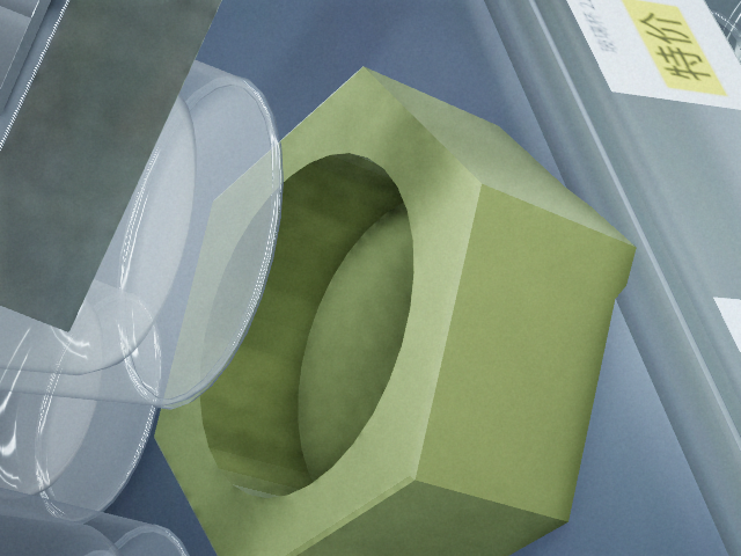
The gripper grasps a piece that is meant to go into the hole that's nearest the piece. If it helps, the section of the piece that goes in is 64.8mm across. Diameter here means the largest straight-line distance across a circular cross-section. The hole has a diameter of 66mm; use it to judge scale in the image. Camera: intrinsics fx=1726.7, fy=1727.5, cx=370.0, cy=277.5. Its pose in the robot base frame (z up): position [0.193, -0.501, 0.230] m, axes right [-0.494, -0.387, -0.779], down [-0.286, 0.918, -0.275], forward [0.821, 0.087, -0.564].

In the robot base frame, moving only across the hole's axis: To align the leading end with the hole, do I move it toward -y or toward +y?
+y
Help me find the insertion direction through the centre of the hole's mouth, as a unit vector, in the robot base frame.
[0.00, 0.00, -1.00]
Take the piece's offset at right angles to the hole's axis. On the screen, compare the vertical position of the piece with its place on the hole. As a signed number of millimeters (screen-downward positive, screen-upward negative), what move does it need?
+8.2 mm
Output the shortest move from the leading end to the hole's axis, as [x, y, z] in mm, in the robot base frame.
[-8.5, 7.1, 0.0]
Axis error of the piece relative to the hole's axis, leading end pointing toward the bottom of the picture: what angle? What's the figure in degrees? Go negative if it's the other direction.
-5
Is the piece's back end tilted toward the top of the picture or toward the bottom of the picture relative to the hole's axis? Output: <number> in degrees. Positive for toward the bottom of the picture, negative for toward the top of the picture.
+5
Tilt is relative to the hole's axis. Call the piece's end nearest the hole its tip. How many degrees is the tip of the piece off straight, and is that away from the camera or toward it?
4°, toward the camera
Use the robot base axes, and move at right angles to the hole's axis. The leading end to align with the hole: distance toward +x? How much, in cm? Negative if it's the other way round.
-0.85
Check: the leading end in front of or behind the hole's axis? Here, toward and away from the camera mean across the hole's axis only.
behind
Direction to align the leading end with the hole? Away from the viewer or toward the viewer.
toward
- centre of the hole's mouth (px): [299, 322]
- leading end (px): [203, 243]
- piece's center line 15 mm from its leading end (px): [128, 225]
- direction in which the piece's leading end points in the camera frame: [0.83, 0.21, 0.51]
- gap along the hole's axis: 2.05 cm
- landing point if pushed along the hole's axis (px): [293, 274]
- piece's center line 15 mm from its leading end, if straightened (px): [132, 219]
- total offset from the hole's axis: 1.10 cm
